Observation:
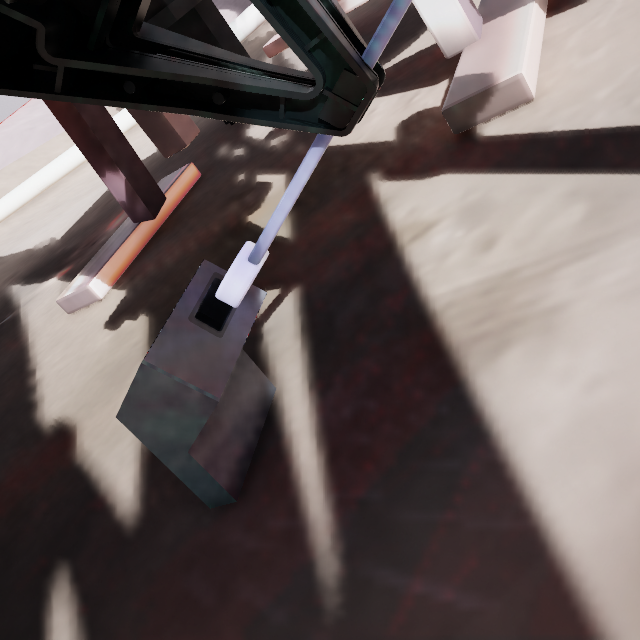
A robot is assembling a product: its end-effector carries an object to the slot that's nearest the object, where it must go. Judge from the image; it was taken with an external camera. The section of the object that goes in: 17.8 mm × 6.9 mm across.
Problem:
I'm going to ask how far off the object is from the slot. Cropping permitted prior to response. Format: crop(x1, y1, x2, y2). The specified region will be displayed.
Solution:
crop(160, 90, 440, 370)
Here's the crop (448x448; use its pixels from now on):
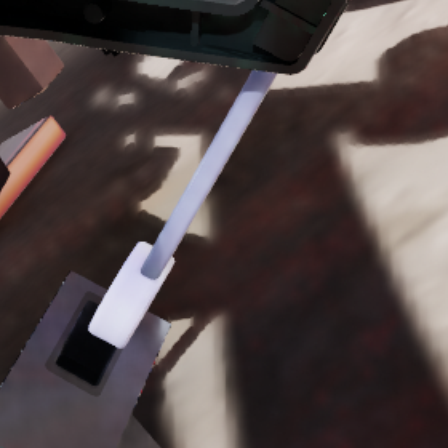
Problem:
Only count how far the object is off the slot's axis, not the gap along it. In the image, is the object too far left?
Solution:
No
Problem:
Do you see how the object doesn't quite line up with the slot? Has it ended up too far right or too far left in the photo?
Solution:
It's ended up too far right.
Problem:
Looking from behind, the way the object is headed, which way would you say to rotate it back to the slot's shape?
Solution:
Counterclockwise.
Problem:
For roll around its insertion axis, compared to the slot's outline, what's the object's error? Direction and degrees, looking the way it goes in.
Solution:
Clockwise 3°
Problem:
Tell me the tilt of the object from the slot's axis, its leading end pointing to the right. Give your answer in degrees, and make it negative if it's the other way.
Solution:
-1
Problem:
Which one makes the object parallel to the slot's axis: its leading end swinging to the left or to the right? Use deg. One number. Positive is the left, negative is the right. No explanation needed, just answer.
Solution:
-1
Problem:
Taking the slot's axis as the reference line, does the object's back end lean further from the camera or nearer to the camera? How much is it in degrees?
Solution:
7° further
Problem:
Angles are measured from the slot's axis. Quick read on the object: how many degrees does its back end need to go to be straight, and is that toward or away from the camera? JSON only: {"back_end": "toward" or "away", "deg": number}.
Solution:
{"back_end": "toward", "deg": 7}
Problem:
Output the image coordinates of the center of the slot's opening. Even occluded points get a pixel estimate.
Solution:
(92, 341)
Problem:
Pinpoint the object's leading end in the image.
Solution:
(109, 333)
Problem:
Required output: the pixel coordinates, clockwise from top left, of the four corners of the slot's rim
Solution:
(88, 299), (130, 321), (97, 387), (51, 363)
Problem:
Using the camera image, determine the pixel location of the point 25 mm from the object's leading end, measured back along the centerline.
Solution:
(173, 221)
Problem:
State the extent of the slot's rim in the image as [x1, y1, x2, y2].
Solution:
[51, 299, 130, 387]
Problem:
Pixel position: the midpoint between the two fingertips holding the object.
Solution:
(323, 9)
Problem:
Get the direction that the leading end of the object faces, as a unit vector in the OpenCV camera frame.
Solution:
[-0.48, 0.70, 0.53]
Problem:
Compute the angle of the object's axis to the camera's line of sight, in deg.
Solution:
56
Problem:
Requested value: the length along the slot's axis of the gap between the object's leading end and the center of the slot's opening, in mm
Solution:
3.4
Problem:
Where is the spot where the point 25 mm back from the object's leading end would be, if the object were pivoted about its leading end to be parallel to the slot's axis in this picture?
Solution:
(166, 229)
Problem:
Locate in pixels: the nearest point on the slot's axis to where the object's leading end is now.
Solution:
(99, 328)
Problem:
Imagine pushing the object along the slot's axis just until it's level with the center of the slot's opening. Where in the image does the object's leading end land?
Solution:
(102, 346)
